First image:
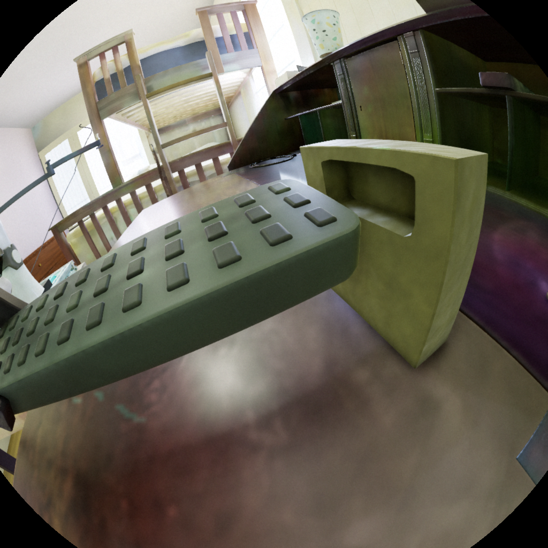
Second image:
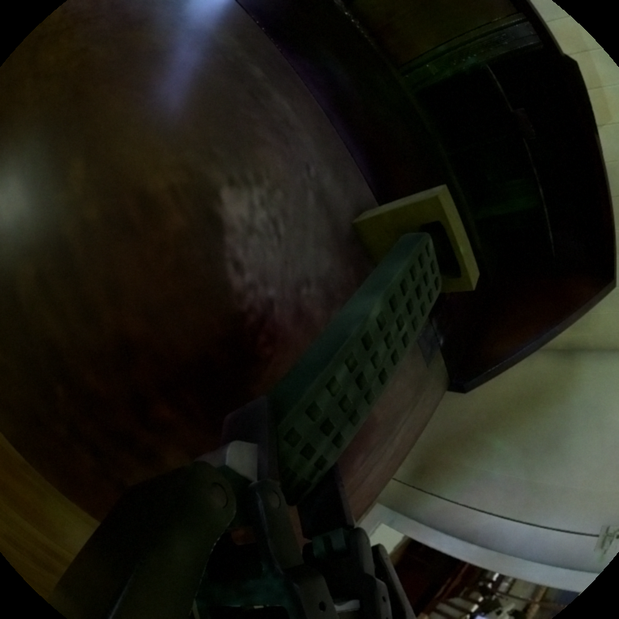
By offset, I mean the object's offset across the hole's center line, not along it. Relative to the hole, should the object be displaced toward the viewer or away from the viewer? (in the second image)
Toward the viewer
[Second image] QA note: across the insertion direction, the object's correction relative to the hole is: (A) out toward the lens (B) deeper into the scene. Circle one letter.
A
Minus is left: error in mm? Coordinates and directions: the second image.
-6.8 mm
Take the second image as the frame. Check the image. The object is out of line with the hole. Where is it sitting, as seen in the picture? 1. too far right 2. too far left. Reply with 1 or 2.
2
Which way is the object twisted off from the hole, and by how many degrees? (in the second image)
Clockwise, 9°
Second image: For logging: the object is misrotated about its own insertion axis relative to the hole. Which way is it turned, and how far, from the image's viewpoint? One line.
clockwise 9 degrees
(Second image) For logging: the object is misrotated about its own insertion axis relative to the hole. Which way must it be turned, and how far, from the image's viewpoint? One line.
counterclockwise 9 degrees
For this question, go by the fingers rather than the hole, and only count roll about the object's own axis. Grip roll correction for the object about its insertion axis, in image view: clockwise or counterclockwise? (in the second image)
counterclockwise
